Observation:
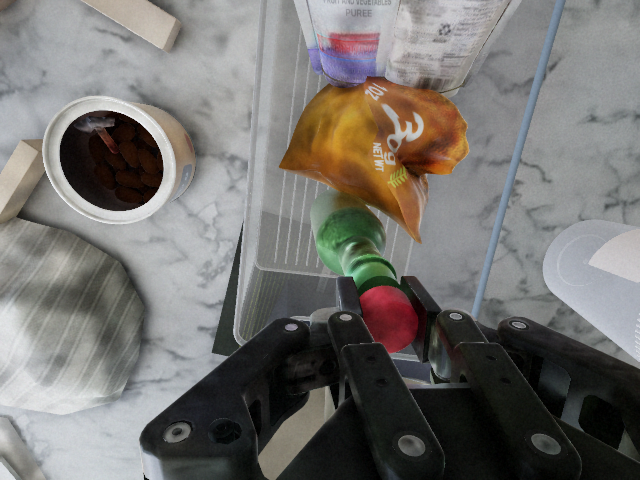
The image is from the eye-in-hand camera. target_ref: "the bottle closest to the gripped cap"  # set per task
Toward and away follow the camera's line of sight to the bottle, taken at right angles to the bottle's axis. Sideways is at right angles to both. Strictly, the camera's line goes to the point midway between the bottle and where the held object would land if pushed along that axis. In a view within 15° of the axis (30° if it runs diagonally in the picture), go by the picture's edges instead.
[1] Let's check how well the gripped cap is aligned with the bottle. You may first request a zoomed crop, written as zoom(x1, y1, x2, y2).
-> zoom(320, 260, 420, 360)
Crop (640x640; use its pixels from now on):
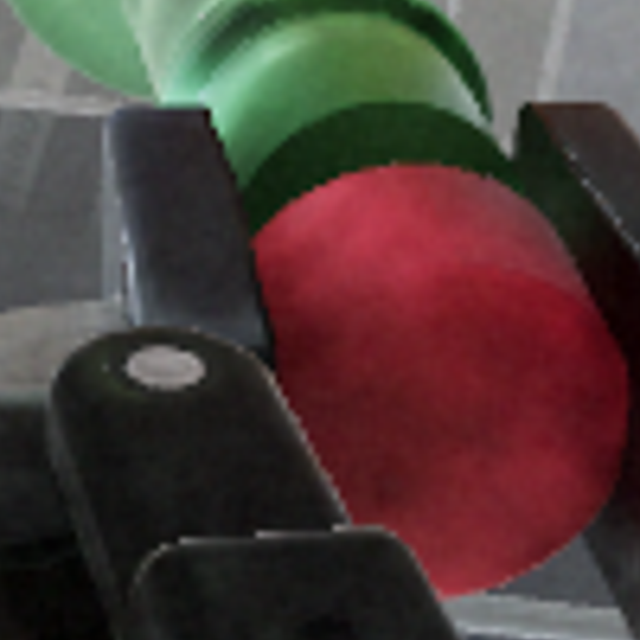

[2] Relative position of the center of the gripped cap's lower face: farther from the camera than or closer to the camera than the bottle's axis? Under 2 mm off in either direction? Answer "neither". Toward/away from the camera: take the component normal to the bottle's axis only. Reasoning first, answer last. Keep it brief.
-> Leading end at (395, 324), bottle at (380, 242)
Gap along the axis ≈ 10.0 mm
Pushed straight on, it lands at (362, 258)
Its miss has a component of 6.6 px farther from the camera
Scale that way ≈ 12.96 px/mm
Offset = 6.6 / 12.96 = 0.5 mm
Answer: neither
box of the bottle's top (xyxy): [230, 100, 530, 378]
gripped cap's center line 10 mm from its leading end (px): (430, 411)
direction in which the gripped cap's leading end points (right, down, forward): [-0.06, -0.35, 0.93]
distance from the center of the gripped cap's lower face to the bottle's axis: 1.7 mm
